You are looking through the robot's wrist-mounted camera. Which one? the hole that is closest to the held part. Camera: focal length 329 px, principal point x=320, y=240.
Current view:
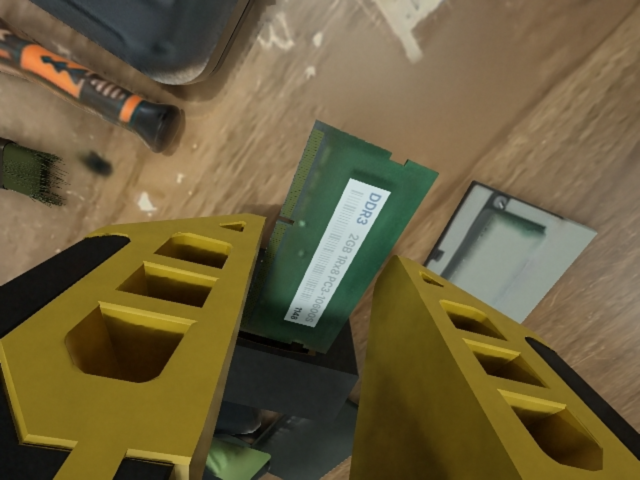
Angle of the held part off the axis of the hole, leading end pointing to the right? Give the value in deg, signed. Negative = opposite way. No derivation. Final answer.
-3

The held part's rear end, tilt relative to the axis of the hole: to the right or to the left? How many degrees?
Right, 3°

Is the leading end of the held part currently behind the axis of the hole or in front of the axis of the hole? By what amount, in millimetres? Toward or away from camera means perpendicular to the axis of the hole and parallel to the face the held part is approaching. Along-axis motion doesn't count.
In front, 8 mm

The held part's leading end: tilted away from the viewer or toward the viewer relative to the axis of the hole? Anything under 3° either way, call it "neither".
Away

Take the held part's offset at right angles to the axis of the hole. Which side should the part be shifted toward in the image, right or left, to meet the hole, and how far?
Left, 6 mm

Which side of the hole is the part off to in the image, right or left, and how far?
Right, 6 mm
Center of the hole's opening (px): x=265, y=338
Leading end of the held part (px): x=281, y=340
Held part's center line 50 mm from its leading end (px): x=345, y=214
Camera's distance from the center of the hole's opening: 12.4 cm
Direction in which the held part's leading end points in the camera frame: [-0.37, 0.78, 0.51]
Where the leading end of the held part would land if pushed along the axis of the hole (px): x=273, y=360
